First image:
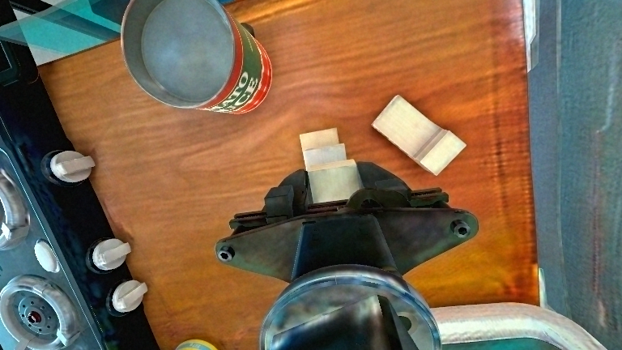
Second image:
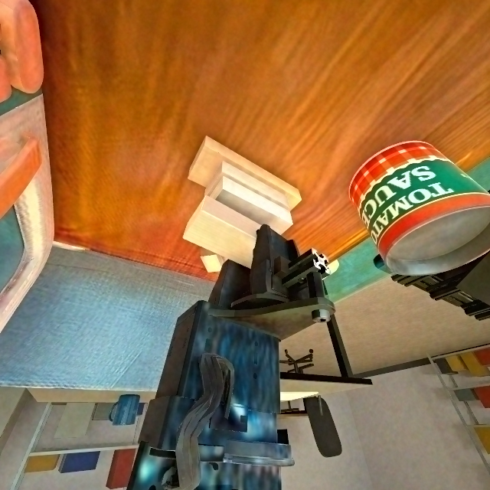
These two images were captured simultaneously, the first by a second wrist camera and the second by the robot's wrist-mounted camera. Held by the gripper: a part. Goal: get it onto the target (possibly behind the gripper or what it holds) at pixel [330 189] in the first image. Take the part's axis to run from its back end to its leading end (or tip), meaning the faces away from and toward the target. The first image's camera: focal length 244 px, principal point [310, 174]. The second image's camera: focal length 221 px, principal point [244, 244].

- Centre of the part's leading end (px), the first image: [338, 204]
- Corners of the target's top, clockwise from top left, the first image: [303, 150], [345, 144], [356, 226], [316, 230]
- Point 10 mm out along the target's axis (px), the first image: [329, 193]
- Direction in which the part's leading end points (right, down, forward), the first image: [0.06, -0.29, 0.95]
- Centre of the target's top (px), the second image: [249, 221]
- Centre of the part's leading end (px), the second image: [235, 230]
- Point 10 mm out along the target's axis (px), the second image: [250, 230]
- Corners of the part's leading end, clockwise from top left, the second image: [206, 194], [283, 236], [258, 257], [187, 222]
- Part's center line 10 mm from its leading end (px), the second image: [234, 240]
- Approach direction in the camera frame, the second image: [-0.04, -0.76, 0.64]
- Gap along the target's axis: 9.8 mm
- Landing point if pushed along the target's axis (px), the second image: [235, 220]
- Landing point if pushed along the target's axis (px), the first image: [338, 200]
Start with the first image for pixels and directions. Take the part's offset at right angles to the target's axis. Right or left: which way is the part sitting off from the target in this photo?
right
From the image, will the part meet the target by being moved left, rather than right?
Yes
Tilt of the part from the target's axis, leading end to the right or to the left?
Left
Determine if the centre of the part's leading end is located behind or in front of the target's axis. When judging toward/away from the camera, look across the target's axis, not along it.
Behind
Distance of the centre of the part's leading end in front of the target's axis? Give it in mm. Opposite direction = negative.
-7.5
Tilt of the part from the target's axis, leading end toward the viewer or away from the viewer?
Toward
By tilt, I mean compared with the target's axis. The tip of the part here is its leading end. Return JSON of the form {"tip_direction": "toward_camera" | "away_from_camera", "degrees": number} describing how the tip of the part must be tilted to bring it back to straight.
{"tip_direction": "away_from_camera", "degrees": 5}
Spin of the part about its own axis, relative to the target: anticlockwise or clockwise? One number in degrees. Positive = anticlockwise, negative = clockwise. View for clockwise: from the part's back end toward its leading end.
0
